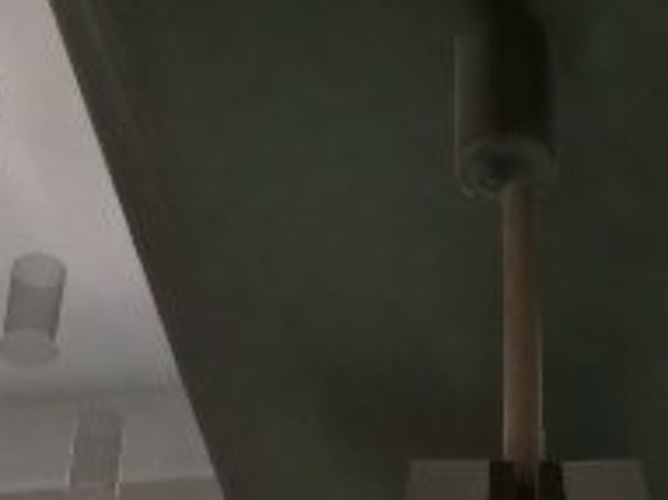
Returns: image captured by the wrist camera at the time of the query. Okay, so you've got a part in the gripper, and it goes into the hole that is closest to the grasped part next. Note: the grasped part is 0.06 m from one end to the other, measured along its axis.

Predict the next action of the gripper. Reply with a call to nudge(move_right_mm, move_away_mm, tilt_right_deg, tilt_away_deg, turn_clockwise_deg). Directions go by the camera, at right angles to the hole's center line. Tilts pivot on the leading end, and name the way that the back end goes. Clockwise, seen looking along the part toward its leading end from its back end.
nudge(-1.0, 5.5, 0, 7, 0)
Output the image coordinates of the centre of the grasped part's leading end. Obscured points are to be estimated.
x=519, y=190
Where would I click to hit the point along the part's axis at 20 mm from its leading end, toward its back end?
x=522, y=385
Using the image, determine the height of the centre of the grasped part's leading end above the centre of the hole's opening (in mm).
6.9
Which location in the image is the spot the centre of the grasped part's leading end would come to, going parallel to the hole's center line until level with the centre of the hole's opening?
x=518, y=123
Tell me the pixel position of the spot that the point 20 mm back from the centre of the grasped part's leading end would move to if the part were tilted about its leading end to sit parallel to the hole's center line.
x=524, y=408
